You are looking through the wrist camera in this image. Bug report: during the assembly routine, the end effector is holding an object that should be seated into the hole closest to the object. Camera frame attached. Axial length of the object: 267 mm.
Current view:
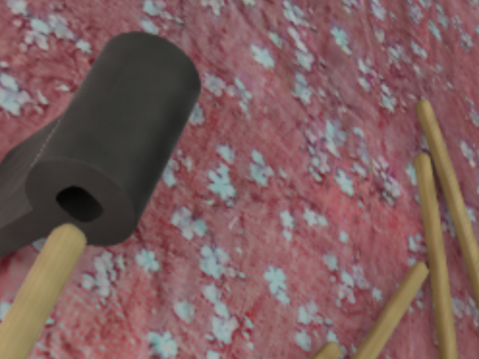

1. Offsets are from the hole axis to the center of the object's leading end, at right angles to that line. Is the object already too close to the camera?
Yes
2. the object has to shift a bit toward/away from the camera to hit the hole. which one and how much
away, 13.7 mm
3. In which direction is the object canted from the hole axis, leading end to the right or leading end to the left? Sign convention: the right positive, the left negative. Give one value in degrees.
-0.3
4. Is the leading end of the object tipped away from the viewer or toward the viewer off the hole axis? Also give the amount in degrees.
away, 0.4°
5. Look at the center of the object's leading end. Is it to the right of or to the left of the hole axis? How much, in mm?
right, 1.4 mm
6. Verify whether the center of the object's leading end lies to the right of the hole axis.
yes
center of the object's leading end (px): [72, 231]
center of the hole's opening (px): [79, 204]
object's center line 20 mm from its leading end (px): [33, 304]
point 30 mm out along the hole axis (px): [24, 304]
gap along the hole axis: 17.8 mm
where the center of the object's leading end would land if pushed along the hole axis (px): [104, 172]
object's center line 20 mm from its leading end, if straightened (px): [32, 304]
